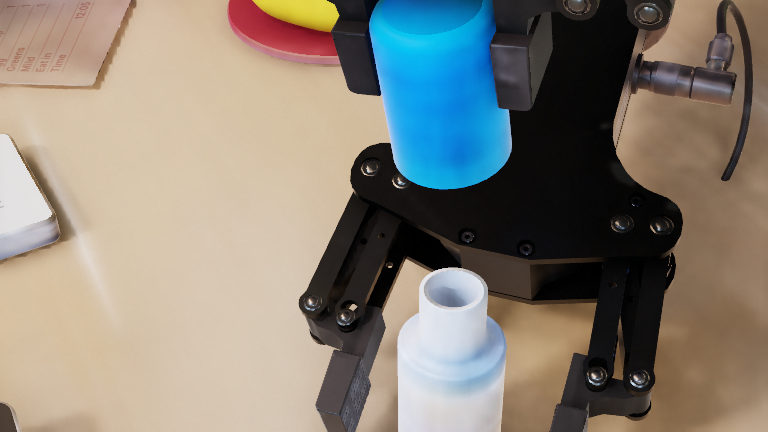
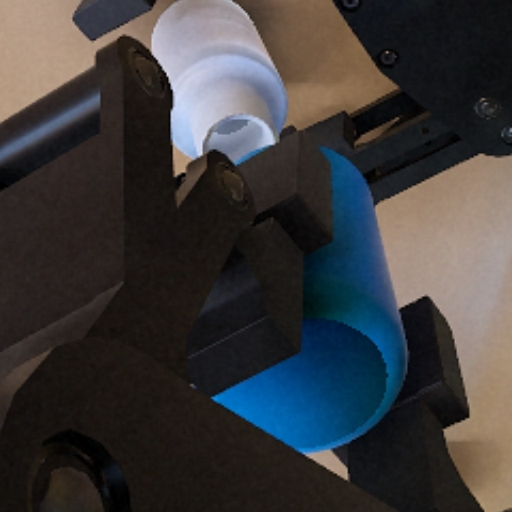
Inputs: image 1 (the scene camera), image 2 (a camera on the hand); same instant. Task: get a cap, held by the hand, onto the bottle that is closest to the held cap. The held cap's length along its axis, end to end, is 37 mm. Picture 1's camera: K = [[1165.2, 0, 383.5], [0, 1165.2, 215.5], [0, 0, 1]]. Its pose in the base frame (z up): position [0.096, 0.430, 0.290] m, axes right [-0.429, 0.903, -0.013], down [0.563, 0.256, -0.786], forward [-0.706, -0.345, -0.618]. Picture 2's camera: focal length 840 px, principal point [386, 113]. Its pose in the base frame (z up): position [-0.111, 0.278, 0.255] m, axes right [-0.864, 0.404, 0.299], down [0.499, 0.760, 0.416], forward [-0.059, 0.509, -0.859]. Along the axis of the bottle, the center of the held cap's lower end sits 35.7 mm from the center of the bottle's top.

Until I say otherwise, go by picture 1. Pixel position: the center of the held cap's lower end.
[452, 148]
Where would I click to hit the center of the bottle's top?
[453, 289]
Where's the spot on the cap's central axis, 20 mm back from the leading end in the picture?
[441, 75]
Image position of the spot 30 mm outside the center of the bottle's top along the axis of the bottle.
[456, 186]
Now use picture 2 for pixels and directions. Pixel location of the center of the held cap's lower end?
[291, 215]
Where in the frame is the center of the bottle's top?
[238, 146]
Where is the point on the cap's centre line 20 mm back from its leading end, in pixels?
[296, 294]
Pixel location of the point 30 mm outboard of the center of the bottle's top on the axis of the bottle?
[265, 228]
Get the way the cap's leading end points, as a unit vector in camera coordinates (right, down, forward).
[-0.14, -0.42, 0.90]
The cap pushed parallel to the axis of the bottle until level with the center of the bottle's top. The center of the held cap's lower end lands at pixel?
[254, 119]
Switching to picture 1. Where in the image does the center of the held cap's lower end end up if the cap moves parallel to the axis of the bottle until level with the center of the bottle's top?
[448, 272]
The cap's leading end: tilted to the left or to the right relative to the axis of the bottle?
Right
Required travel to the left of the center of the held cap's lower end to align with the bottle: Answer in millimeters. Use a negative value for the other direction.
-1.2
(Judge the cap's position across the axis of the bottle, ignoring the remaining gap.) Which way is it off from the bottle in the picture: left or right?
Left
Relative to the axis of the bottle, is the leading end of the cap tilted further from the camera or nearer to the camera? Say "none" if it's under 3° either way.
Further
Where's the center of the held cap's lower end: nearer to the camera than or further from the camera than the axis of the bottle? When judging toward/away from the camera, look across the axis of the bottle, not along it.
Further
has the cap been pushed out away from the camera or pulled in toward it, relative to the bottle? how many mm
pushed out away from the camera, 6.2 mm
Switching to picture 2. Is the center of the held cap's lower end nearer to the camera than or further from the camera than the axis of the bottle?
Nearer
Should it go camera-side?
No.
